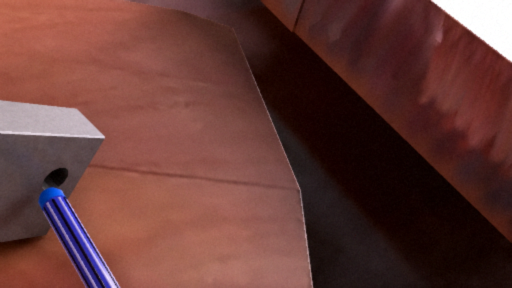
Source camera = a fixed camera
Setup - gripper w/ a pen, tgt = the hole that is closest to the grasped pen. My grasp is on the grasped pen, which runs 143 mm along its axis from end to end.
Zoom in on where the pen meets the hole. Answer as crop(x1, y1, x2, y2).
crop(0, 100, 180, 280)
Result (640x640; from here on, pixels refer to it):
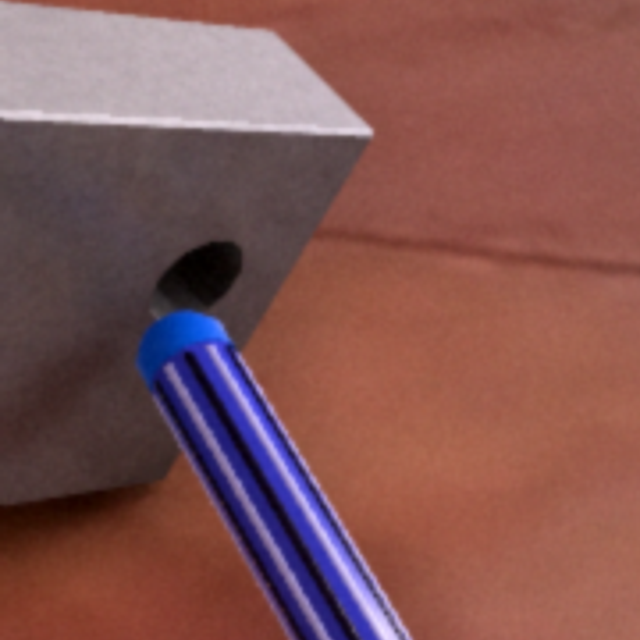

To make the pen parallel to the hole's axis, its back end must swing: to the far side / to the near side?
far side

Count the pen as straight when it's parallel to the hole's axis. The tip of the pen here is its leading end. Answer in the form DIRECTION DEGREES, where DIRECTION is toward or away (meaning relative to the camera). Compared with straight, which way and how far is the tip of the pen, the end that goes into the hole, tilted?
away 5

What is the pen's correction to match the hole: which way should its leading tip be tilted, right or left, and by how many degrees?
Left, 9 degrees

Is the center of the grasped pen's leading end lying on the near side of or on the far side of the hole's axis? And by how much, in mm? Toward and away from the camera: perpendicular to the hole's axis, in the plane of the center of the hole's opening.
1.8 mm to the near side

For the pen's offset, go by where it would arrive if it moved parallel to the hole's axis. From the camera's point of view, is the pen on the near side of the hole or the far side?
The near side.

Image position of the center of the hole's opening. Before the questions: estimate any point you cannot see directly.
[197, 281]

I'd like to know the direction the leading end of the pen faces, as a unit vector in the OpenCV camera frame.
[-0.59, -0.65, 0.48]

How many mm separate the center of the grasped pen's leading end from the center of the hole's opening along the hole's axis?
3.5 mm

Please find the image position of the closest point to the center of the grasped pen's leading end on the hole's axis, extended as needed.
[223, 309]

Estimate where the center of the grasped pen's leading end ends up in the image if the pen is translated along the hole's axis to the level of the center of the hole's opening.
[146, 305]
